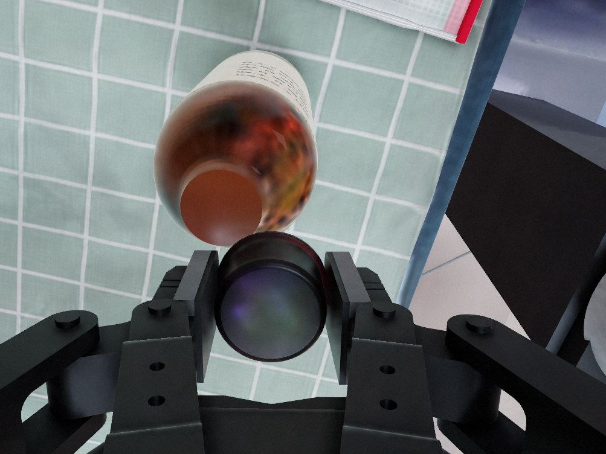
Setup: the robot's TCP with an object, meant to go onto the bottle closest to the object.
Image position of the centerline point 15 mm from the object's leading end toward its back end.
(270, 304)

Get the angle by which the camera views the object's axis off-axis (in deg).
24

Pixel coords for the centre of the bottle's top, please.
(221, 209)

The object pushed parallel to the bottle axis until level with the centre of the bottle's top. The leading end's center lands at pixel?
(273, 261)

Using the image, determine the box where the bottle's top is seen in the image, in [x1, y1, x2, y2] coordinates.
[179, 169, 262, 246]

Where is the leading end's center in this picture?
(271, 283)

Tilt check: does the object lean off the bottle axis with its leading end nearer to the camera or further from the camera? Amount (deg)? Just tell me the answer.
7 degrees further

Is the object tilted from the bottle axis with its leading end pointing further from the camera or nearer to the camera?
further

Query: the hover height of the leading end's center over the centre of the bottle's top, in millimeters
13.9

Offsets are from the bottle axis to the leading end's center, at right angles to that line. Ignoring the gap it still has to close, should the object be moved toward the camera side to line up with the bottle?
Yes

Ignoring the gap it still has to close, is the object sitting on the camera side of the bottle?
No

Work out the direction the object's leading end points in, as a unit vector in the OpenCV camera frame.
[0.04, -0.26, 0.96]

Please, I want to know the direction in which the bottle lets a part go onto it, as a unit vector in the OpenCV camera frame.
[0.06, -0.38, 0.92]

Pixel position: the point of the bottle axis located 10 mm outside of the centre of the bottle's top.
(216, 221)

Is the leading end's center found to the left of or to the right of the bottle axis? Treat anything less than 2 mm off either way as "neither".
right

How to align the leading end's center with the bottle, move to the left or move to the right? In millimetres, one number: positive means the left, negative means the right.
19.8

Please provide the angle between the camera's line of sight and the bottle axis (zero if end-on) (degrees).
24

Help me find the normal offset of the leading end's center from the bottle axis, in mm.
24.7
